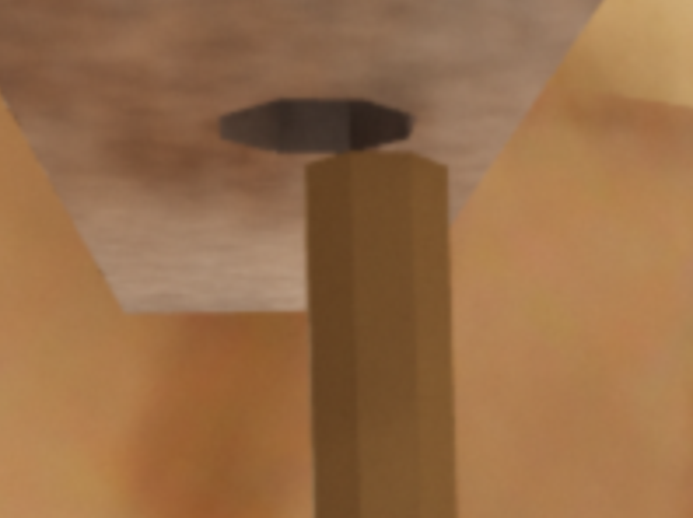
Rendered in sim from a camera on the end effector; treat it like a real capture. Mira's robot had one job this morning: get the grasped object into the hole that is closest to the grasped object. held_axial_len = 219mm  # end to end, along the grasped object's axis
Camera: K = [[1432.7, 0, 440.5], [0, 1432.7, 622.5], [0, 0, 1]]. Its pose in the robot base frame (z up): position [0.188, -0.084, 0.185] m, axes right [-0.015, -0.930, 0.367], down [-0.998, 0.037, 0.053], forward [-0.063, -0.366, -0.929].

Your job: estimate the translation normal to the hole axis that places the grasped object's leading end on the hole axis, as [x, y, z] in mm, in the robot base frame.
[0.0, 2.0, -4.9]
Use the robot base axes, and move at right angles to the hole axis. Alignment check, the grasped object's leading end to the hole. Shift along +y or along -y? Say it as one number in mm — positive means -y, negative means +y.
-2.0
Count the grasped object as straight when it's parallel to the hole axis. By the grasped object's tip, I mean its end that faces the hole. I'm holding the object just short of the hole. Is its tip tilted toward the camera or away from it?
Away from the camera.
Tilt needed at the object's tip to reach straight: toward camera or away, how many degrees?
Toward, 4°
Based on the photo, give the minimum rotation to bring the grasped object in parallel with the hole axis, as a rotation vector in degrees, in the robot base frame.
[0, -4, 2]
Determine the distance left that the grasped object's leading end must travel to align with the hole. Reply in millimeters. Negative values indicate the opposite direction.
3.4
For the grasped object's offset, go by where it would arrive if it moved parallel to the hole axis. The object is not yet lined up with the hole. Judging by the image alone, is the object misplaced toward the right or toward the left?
Toward the right
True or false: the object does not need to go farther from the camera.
False
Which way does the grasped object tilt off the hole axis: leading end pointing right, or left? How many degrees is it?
Right, 1 degree
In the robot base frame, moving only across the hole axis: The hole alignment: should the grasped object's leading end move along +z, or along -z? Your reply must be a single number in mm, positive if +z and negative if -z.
-4.9
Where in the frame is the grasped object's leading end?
(374, 174)
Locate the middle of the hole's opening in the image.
(317, 127)
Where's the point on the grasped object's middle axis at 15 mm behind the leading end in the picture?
(381, 421)
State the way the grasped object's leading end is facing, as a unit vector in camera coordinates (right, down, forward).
[-0.03, -1.00, 0.00]
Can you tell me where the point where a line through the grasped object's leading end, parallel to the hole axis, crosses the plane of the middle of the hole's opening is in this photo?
(371, 108)
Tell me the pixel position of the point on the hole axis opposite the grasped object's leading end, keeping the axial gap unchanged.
(319, 191)
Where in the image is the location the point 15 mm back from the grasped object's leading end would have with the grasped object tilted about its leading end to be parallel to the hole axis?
(383, 423)
